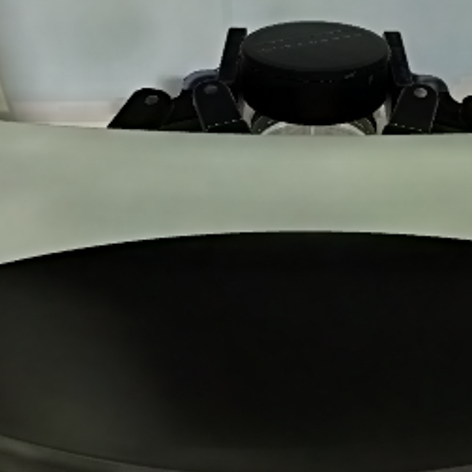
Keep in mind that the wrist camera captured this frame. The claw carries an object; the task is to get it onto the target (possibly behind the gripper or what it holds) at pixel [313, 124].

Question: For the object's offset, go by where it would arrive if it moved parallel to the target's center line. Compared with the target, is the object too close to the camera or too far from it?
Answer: Too far
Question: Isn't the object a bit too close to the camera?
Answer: No
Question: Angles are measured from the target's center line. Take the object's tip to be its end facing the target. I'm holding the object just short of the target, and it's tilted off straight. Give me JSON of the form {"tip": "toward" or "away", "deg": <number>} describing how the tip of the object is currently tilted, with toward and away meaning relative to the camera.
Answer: {"tip": "toward", "deg": 9}
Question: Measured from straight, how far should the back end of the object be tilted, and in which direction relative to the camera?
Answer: 9°, toward the camera
